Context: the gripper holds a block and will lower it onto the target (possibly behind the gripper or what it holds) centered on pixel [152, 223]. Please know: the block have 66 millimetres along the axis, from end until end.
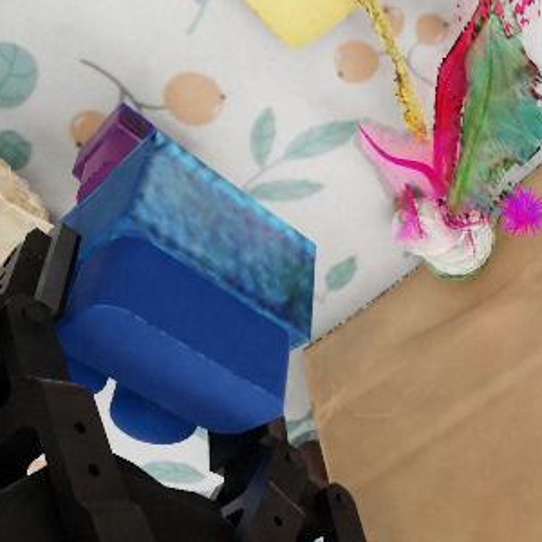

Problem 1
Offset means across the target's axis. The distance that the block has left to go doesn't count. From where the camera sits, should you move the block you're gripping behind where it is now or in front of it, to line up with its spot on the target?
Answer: Behind
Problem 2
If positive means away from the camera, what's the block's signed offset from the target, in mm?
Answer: -16.1 mm
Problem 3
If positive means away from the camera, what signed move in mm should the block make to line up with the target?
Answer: +16.1 mm
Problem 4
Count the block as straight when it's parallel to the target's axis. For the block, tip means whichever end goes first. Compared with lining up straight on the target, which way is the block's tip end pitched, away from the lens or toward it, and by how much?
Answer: Toward the lens, 12°
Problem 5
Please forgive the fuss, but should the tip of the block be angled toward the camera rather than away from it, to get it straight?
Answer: No
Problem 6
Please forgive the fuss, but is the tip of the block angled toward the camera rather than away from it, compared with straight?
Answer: Yes
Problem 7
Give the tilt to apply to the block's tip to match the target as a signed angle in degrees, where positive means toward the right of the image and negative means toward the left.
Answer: -8°
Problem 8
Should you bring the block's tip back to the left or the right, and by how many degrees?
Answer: The left, 8°
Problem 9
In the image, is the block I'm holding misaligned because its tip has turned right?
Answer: Yes
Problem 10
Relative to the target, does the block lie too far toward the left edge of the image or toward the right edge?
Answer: It lies too far toward the right edge.
